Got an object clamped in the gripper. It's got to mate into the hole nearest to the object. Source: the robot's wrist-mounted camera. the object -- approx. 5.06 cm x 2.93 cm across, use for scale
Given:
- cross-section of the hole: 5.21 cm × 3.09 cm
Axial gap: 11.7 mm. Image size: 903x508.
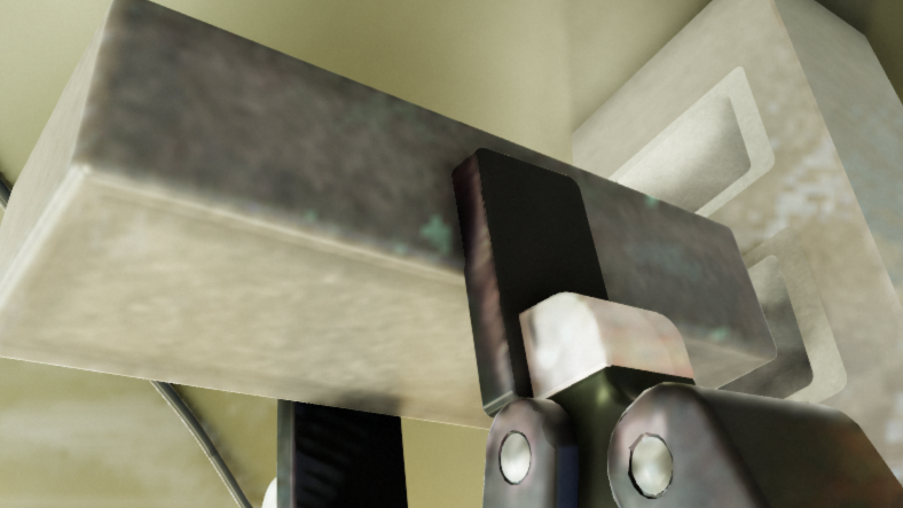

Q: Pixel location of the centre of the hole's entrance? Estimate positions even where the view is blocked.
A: (701, 367)

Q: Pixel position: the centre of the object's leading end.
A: (664, 339)

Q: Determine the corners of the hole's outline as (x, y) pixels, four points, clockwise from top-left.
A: (617, 355), (776, 250), (816, 382), (629, 480)

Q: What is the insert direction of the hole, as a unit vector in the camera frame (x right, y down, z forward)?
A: [0.83, 0.44, 0.33]

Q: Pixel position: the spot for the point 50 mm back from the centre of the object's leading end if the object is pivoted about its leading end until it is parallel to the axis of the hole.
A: (468, 249)

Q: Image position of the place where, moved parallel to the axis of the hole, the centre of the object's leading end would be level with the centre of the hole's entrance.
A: (705, 358)

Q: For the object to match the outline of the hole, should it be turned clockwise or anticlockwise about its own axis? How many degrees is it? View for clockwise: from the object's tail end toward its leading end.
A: anticlockwise, 1.3°

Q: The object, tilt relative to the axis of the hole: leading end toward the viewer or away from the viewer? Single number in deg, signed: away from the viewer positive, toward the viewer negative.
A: 10.7

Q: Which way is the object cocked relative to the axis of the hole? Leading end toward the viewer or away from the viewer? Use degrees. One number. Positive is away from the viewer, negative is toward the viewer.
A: 10.7

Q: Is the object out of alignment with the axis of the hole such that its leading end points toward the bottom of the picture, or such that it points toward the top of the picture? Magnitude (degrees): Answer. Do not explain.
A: up, 7.0°

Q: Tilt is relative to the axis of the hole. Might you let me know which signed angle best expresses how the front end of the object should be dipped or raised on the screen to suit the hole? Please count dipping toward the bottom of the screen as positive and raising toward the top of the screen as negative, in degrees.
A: +7.0°

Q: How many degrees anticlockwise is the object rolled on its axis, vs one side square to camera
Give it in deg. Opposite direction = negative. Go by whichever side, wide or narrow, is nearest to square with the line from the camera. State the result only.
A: 34.4

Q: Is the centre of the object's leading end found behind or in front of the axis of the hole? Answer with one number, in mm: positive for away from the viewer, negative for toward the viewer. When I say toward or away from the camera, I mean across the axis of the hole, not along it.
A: 0.1

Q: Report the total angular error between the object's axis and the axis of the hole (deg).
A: 12.7°
